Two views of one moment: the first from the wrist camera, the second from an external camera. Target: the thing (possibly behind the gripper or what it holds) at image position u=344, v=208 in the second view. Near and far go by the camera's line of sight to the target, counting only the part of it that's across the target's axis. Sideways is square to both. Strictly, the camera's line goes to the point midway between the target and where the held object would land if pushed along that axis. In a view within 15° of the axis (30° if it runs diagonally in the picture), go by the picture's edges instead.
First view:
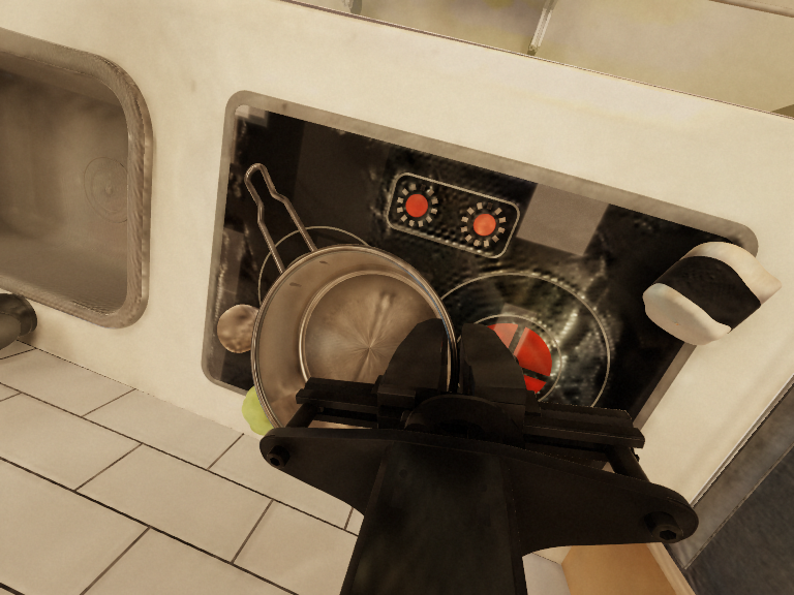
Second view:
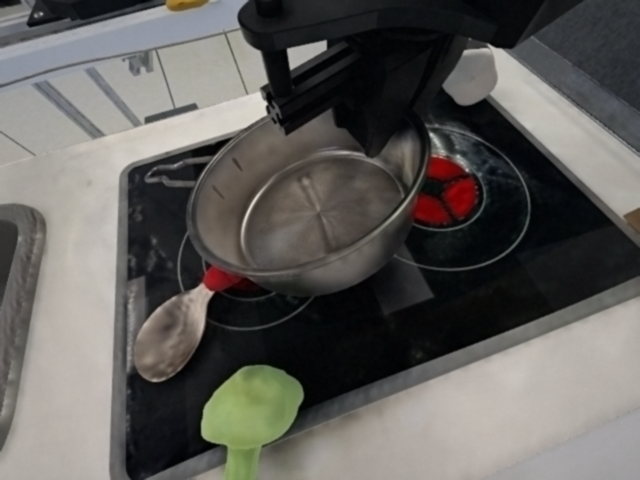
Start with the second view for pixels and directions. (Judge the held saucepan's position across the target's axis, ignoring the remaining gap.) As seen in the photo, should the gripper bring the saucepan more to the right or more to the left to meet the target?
It should bring it more to the right.
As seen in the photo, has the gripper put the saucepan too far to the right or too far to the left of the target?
It has put it too far to the left.
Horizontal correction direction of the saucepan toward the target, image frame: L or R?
R
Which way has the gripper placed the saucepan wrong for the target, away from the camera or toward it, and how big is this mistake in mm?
Toward the camera, 17.4 mm.
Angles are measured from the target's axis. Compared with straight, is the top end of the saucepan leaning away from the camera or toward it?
Away
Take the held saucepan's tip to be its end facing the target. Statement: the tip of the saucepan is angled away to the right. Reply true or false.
true
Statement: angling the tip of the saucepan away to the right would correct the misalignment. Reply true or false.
false
